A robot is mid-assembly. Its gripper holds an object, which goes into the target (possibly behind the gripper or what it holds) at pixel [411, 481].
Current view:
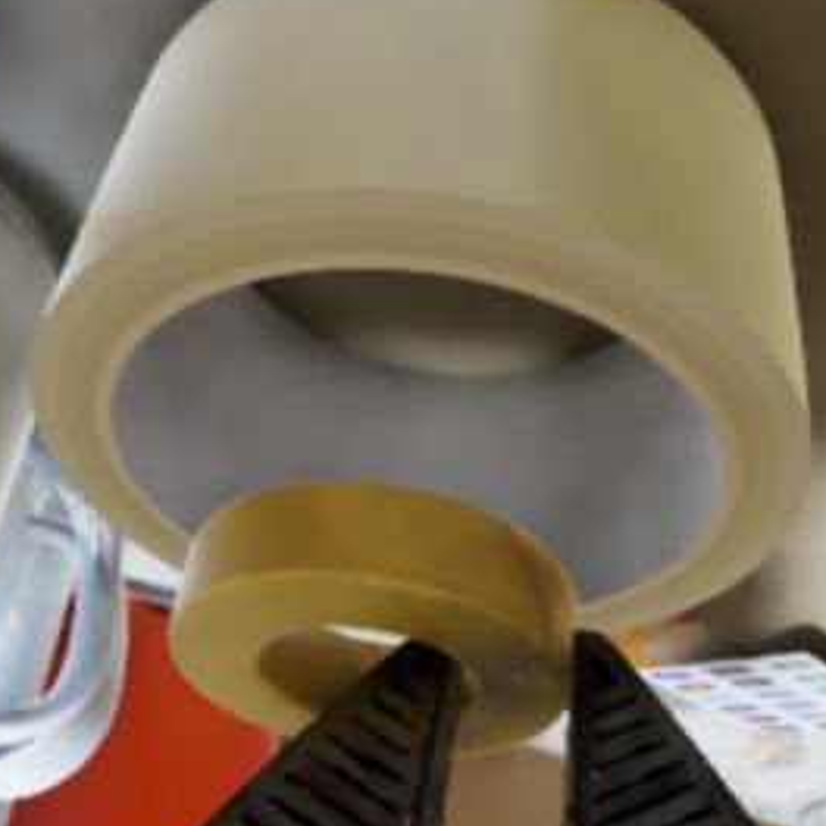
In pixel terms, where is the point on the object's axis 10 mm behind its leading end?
(369,667)
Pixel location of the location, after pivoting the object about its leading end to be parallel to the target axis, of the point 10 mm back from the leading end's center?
(369,669)
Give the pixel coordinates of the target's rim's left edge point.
(112,436)
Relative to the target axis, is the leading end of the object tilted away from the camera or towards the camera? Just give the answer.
Away
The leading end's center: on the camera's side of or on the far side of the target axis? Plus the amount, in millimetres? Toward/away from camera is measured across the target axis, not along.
4.3 mm to the far side
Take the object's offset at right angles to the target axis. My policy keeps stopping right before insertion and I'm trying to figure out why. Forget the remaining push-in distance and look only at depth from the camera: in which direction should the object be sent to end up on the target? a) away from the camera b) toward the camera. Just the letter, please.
b
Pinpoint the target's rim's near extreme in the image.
(444,273)
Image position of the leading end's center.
(381,593)
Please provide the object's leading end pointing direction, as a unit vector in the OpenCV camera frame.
[0.13, -0.79, 0.59]
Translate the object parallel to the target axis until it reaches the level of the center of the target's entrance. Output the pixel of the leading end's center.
(396,497)
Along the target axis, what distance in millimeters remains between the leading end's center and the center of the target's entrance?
13.6 mm
